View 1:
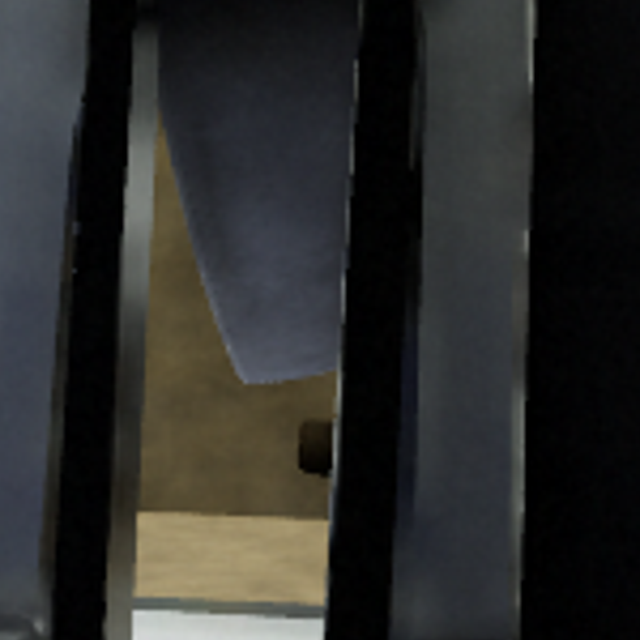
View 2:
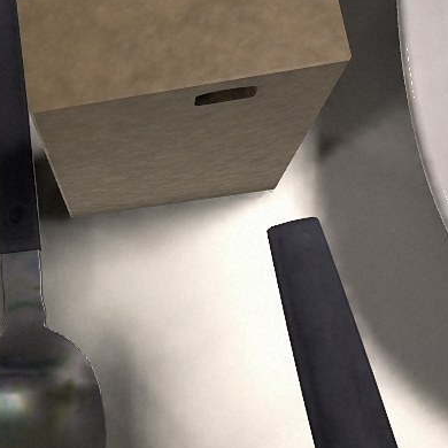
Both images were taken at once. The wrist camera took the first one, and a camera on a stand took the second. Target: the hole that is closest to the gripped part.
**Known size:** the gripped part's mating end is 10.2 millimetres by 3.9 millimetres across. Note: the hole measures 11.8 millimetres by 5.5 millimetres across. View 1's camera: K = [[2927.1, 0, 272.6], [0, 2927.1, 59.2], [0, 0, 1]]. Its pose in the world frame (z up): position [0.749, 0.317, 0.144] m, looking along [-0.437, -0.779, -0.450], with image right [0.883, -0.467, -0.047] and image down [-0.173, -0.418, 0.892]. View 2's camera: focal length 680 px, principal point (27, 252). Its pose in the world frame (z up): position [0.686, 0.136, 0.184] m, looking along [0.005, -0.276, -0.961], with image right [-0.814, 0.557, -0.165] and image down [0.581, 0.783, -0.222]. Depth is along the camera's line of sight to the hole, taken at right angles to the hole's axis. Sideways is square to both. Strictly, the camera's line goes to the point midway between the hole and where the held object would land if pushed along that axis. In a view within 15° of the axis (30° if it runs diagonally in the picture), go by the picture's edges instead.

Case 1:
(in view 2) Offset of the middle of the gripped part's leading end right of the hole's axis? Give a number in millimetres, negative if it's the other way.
+7.1
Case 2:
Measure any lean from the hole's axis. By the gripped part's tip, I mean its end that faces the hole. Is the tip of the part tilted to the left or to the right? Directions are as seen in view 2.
The tip is tilted to the left.
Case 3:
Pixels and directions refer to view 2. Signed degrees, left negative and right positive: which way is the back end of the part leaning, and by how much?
+4°
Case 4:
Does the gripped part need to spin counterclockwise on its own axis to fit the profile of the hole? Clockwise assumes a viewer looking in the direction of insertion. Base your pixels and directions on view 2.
no
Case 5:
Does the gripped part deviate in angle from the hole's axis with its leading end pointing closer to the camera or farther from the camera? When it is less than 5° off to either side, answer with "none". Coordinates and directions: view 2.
farther
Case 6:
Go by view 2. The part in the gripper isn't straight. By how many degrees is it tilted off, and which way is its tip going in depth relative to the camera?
10°, tip away from the camera
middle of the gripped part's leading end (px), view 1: (293, 359)
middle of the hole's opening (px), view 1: (364, 451)
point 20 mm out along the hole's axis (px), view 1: (375, 371)
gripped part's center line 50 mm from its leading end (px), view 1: (283, 216)
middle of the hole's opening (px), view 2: (225, 95)
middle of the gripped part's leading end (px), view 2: (290, 221)
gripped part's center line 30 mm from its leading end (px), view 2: (337, 386)
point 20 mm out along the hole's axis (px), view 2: (243, 193)
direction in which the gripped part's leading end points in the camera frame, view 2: [-0.09, -0.91, 0.41]
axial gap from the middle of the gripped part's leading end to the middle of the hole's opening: 27.2 mm
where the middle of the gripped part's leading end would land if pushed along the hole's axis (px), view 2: (263, 84)
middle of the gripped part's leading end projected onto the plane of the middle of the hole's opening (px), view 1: (287, 469)
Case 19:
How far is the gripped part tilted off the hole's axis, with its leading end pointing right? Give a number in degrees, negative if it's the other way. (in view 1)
+1
